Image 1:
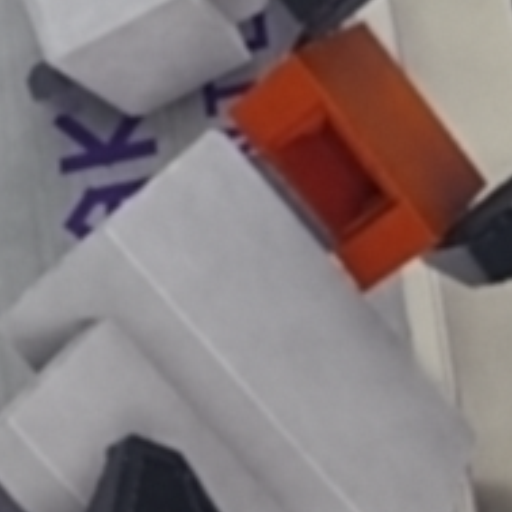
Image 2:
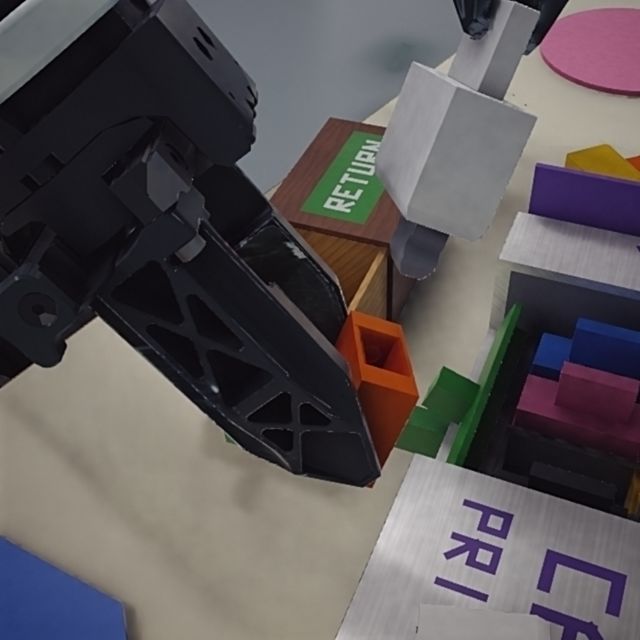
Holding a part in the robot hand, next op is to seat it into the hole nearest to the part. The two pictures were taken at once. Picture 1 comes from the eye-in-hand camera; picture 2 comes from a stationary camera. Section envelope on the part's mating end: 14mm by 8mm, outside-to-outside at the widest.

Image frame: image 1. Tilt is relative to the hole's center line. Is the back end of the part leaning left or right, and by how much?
Right, 5°
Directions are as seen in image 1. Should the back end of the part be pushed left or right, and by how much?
Left, 5°
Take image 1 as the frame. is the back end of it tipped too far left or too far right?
right
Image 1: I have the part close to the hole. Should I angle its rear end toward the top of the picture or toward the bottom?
Top
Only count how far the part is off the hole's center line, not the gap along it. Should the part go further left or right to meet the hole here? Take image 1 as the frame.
left
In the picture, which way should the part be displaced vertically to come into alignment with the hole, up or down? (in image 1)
Down
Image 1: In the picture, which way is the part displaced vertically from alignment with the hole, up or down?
Up
